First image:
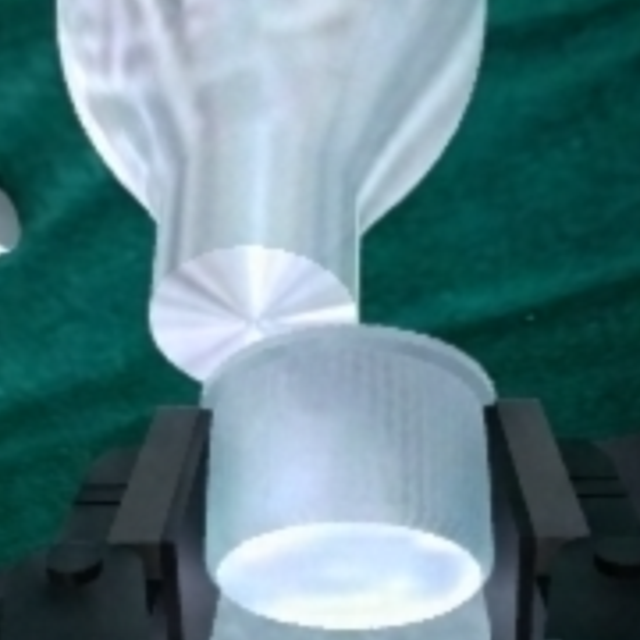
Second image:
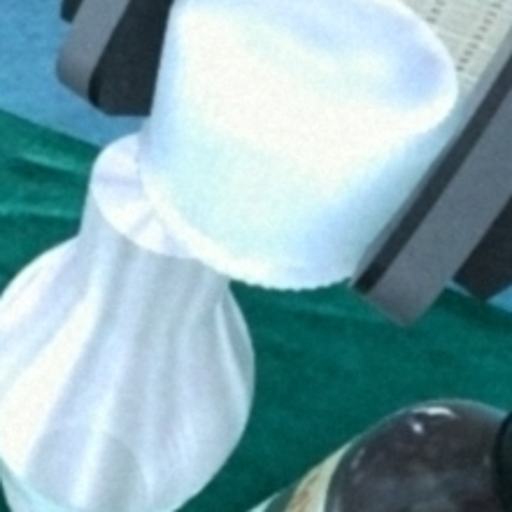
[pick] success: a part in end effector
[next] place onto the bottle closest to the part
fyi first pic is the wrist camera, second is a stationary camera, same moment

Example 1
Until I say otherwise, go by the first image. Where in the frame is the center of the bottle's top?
(253, 324)

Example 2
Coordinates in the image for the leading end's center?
(347, 407)

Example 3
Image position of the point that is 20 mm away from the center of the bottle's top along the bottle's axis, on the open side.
(246, 451)

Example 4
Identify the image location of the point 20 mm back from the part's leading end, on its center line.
(348, 562)

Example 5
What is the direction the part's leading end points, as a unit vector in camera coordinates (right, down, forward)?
[0.02, -0.86, 0.51]

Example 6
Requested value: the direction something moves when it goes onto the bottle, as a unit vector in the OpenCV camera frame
[0.02, -0.77, 0.64]

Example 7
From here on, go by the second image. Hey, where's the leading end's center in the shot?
(272, 167)

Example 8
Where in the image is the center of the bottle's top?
(178, 187)

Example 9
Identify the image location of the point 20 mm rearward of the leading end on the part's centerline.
(323, 45)

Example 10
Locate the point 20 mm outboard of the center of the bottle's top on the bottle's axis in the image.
(215, 79)

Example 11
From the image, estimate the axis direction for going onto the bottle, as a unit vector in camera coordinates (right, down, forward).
[-0.30, 0.68, 0.67]

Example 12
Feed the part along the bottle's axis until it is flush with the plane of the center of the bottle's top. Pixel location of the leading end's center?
(239, 233)

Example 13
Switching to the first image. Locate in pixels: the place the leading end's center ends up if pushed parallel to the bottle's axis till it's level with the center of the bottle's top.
(346, 324)

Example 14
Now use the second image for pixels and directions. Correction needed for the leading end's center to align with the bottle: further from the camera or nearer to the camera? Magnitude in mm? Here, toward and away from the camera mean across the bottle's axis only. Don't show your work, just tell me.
Further, 3.9 mm

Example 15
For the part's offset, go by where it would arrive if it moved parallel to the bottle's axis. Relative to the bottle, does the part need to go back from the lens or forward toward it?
Back from the lens, 3.9 mm.

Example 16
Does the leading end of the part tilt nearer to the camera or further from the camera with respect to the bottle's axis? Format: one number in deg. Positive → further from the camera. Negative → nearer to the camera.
8

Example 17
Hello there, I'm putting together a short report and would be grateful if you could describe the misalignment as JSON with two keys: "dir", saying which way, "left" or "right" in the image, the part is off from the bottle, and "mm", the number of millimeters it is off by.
{"dir": "right", "mm": 11.0}

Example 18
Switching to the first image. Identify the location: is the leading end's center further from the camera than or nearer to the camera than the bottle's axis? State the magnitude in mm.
Nearer, 0.5 mm

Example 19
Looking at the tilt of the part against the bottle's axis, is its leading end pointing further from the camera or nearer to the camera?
Nearer
